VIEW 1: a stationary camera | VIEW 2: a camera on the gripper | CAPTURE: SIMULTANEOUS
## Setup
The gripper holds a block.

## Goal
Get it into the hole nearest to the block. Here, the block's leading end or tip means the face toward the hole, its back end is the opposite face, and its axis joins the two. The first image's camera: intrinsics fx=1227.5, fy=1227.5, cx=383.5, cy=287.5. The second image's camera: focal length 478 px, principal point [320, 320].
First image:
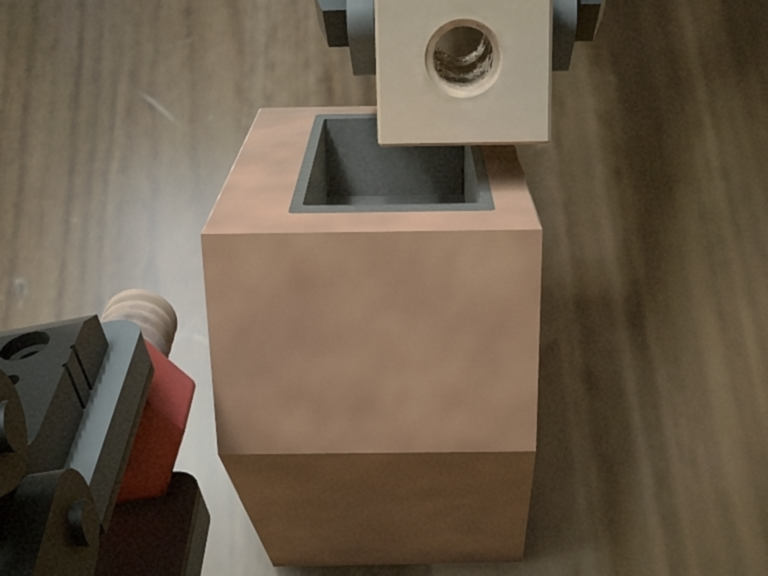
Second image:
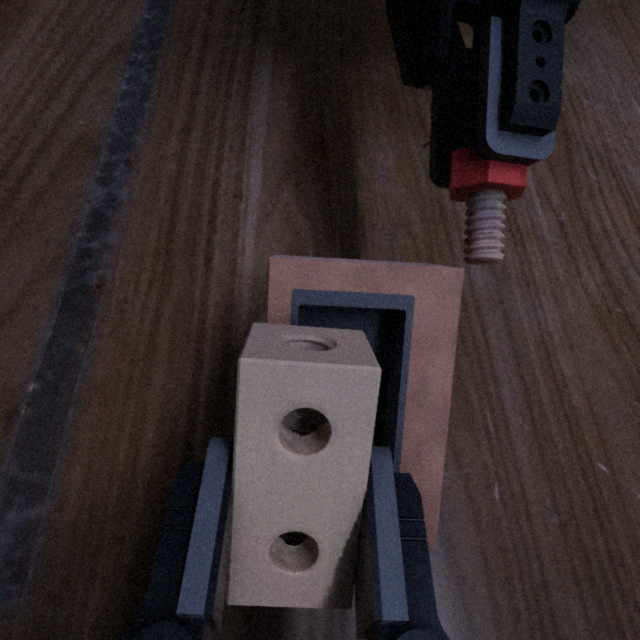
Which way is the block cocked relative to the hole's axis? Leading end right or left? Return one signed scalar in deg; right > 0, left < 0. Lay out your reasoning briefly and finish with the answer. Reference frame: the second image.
Leading end at [299, 431]
20 mm back along its center line: [299, 470]
If it were straight, that would be at [299, 463]
The difference has a component of 1.0 px left
At about 4.18 px/mm, that's 1.0 / 4.18 = 0.2 mm
Its back end leans asin(0.2 / 20) = 1° that way, so its leading end points right
Answer: 1

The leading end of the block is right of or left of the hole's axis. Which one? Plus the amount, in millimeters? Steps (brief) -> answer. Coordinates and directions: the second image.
Leading end at [299, 431], hole at [345, 412]
Gap along the axis ≈ 6.0 mm
Pushed straight in, it lands at [299, 423]
Its miss has a component of 47.4 px left
Scale that way ≈ 3.41 px/mm
Offset = 47.4 / 3.41 = 13.9 mm
Answer: 13.9 mm left

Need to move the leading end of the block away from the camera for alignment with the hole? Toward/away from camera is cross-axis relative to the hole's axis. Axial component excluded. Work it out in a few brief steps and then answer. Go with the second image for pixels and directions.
The second image: leading end at [299, 431], hole at [345, 412]
The first image: leading end at [461, 119], hole at [393, 155]
Let g be the gap along the axis, d the offset away from the second image's camera, and s the offset to the right in the second image
s ≈ -13.9 mm
In the second image it looks 1.5 mm out along the axis: 0.35 g + 0.93 d + 0.13 s = 1.5
In the first image it looks 6.7 mm out along the axis: 0.96 g + 0.26 d - 0.05 s = 6.7
Solving: g = 5.9 mm, d = 1.3 mm
Answer: No

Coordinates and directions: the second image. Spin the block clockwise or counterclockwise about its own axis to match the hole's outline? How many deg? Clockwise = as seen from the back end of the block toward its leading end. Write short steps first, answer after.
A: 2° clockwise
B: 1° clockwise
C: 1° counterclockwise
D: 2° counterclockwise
Across its leading end, its midline runs from [246, 428] to [351, 434]
Matched to the hole, that would run from [245, 429] to [351, 433]
So it's rolled about 2° clockwise
Answer: D

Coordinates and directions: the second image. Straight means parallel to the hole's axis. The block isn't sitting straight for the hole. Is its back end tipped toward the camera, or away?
Away

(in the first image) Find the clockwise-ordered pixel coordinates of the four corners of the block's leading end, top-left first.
[391, 100], [526, 98], [551, 144], [377, 147]

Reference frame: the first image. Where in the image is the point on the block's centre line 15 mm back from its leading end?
[460, 42]

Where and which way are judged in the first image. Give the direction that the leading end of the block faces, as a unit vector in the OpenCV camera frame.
[0.02, 0.96, 0.28]

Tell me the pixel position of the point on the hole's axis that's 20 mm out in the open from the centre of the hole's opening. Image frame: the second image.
[353, 440]

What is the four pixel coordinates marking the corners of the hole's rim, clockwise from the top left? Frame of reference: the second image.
[298, 304], [406, 309], [389, 513], [288, 510]

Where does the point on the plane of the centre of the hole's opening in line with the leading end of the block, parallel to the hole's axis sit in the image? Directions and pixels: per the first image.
[461, 149]

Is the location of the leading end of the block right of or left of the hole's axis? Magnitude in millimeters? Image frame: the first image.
13.3 mm right

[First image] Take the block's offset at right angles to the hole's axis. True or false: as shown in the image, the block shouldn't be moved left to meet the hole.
False
